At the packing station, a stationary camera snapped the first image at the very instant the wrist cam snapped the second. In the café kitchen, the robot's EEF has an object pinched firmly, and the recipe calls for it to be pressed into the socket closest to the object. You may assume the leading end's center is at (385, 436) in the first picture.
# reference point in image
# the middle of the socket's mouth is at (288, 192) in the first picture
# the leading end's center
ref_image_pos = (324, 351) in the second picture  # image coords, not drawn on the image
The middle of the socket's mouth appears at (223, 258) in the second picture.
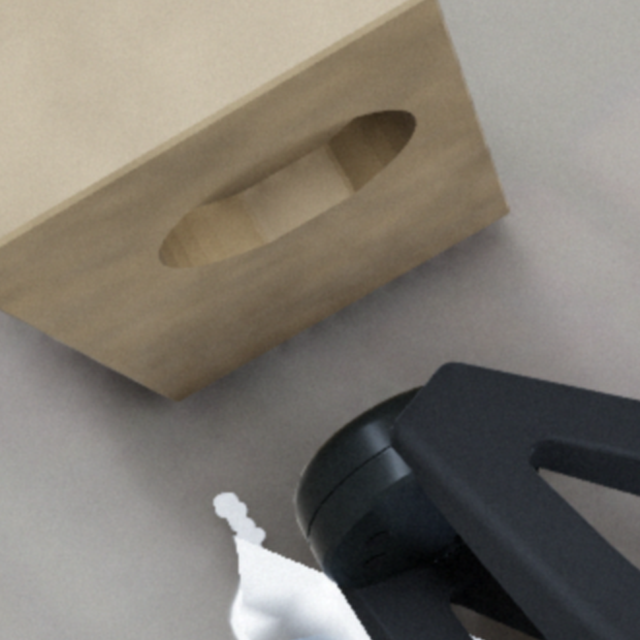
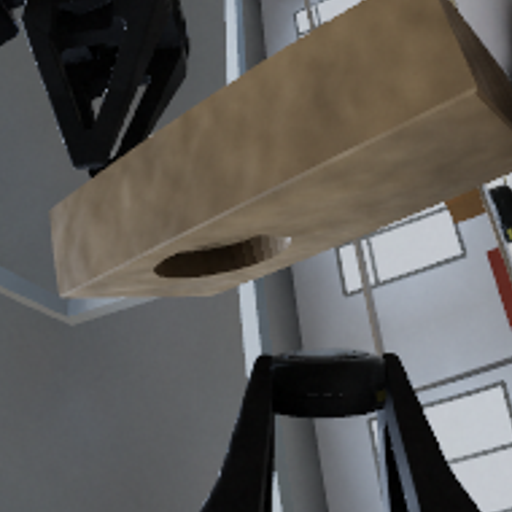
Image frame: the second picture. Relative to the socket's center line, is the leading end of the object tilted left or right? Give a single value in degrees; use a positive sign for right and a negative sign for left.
14

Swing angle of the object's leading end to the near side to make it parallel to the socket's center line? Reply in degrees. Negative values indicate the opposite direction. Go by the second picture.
-8

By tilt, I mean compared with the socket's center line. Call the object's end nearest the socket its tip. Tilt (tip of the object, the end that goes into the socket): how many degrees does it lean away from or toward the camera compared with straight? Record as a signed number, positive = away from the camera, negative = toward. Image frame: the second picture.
-8°

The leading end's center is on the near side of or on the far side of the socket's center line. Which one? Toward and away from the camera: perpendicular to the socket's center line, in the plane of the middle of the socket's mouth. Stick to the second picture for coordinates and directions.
near side

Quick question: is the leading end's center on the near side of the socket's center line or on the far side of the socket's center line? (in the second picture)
near side

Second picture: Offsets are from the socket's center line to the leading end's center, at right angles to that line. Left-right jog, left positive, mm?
17.9 mm

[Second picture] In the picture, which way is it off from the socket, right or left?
right
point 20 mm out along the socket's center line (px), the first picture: (369, 336)
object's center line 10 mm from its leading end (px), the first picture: (424, 502)
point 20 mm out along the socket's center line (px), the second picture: (241, 336)
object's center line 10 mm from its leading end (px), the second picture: (325, 394)
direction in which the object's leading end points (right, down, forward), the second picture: [-0.02, -0.97, 0.22]
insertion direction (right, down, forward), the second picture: [-0.27, -0.91, 0.32]
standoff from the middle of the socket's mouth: 28.5 mm
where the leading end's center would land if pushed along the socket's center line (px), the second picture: (292, 234)
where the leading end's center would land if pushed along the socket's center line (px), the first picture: (277, 241)
